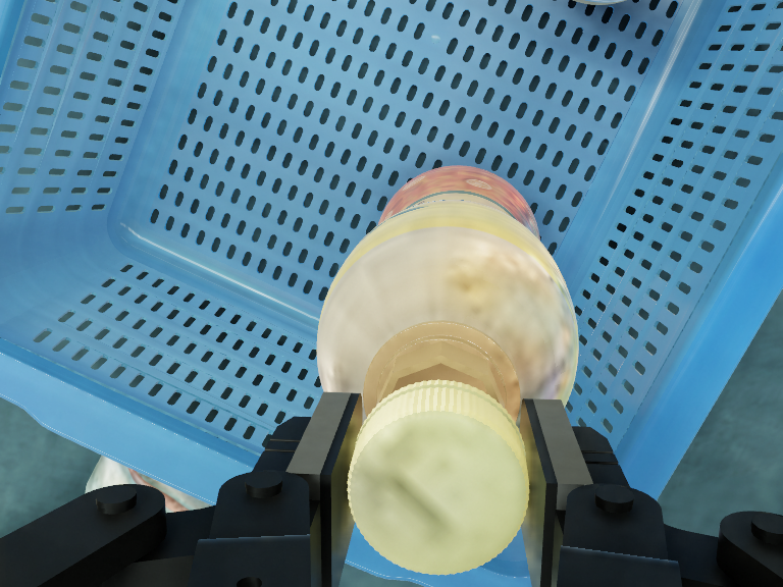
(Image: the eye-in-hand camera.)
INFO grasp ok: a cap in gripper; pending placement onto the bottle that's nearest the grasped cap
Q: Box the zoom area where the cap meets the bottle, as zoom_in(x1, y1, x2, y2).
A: zoom_in(270, 287, 570, 587)
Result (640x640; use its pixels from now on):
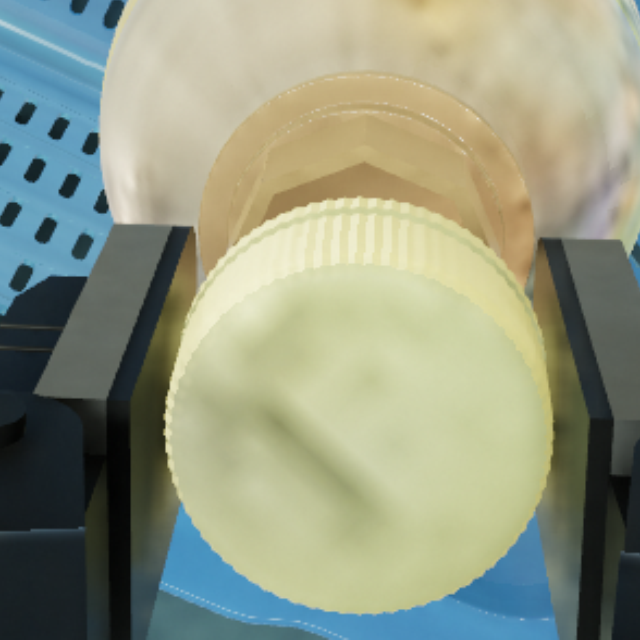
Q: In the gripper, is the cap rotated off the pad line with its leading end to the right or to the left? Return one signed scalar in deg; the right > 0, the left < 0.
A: 0
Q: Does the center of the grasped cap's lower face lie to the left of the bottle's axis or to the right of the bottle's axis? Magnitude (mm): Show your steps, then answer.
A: Leading end at [361, 371], bottle at [360, 282]
Gap along the axis ≈ 10.3 mm
Pushed straight on, it lands at [364, 324]
Its miss has a component of 5.7 px to the right
Scale that way ≈ 11.34 px/mm
Offset = 5.7 / 11.34 = 0.5 mm
So: Right, 0.5 mm
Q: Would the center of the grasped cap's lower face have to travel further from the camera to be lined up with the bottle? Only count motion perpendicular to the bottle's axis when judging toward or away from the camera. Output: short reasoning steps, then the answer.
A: Leading end at [361, 371], bottle at [360, 282]
Gap along the axis ≈ 10.3 mm
Pushed straight on, it lands at [364, 324]
Its miss has a component of 40.8 px further from the camera
Scale that way ≈ 10.65 px/mm
Offset = 40.8 / 10.65 = 3.8 mm
So: No
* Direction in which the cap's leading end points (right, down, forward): [0.07, -0.20, 0.98]
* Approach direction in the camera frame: [0.08, -0.22, 0.97]
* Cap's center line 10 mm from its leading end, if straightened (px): [358, 424]
